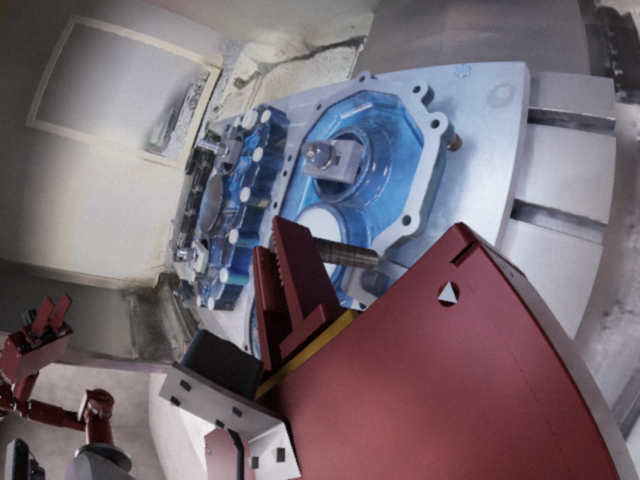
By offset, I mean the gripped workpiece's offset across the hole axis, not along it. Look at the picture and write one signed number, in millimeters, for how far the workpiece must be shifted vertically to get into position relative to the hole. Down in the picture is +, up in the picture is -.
+19.5 mm
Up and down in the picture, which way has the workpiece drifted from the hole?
Up
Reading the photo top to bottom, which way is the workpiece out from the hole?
Toward the top
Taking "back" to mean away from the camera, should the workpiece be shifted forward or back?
forward
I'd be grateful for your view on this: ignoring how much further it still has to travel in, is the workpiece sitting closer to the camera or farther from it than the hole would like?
farther
